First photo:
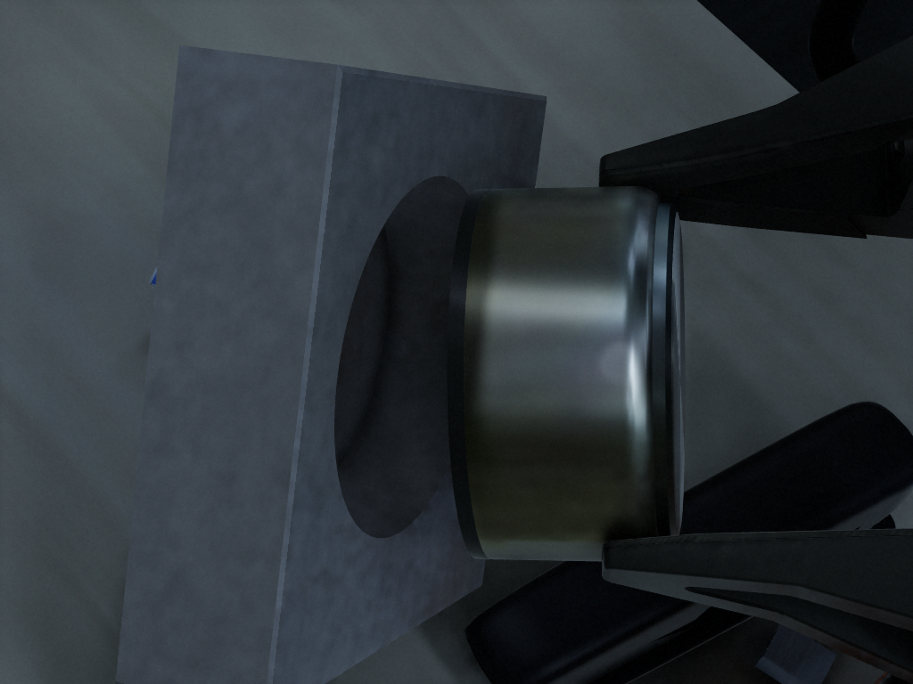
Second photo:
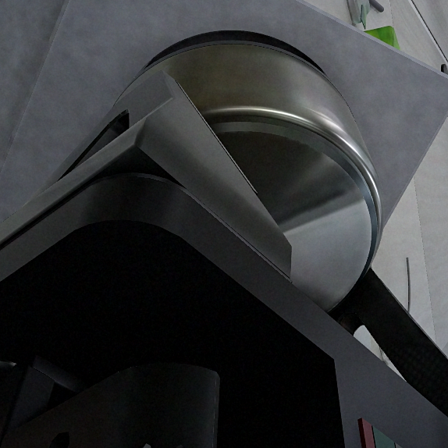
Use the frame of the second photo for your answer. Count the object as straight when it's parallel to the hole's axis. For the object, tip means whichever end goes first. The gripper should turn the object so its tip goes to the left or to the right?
So the tip goes to the right.
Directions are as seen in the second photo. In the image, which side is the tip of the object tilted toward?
Left
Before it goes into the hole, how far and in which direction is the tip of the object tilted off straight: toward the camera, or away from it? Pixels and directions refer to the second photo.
15° toward the camera
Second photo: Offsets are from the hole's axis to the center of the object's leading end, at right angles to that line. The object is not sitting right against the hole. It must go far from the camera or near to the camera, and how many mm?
Far from the camera, by 1 mm.
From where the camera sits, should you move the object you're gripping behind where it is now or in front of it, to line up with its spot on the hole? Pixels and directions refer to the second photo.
Behind
